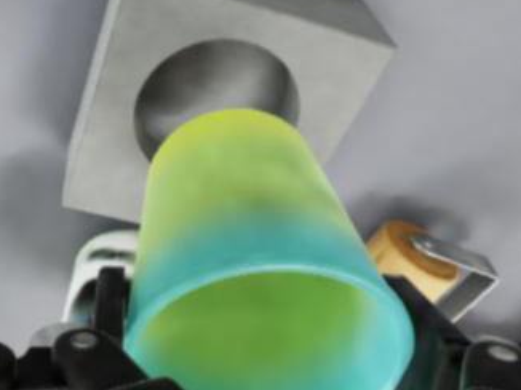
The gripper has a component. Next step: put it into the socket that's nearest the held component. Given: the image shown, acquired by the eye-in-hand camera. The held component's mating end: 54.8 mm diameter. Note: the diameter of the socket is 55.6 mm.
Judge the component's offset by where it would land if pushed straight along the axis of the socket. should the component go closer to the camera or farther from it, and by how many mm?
closer to the camera, 7.7 mm

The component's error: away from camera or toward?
Away from the camera.
